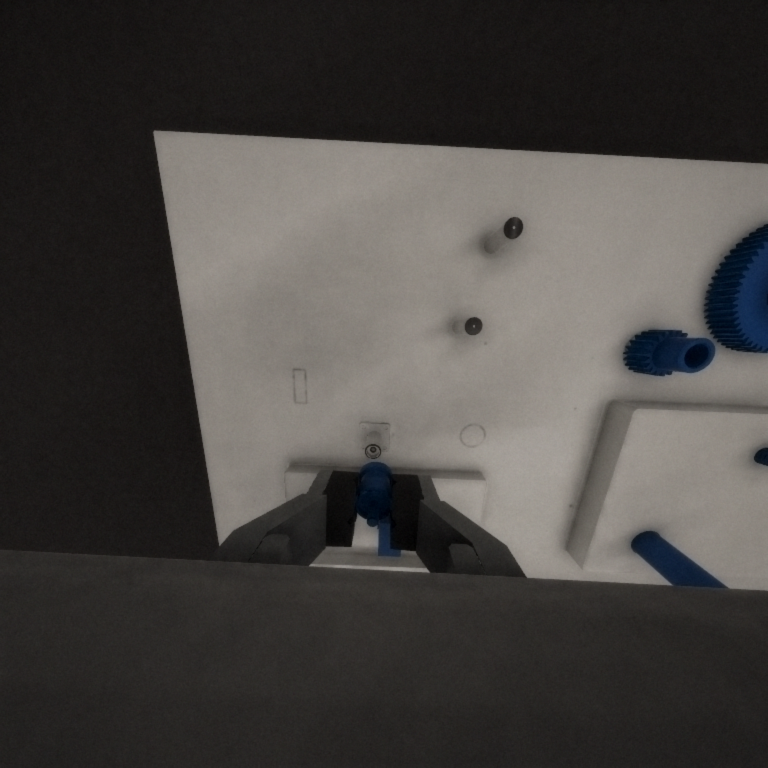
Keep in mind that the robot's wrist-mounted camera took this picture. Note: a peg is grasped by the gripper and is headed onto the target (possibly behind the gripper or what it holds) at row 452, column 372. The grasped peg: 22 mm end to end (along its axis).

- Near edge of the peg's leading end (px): [377, 460]
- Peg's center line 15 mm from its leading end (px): [373, 504]
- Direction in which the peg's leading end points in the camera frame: [0.01, -0.23, 0.97]
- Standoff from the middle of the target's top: 23 mm
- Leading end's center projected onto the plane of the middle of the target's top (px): [377, 448]
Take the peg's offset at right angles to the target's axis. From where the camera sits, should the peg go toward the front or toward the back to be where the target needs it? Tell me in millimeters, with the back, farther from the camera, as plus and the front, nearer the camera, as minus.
+2 mm
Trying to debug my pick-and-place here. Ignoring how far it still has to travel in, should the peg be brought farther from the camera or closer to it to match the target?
Farther
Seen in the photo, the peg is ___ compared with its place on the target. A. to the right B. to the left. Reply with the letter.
A
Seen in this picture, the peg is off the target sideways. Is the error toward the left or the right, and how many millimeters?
Toward the right, 2 mm
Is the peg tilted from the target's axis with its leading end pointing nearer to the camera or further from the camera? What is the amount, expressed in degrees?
0.0°
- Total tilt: 0.7°
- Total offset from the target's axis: 3 mm
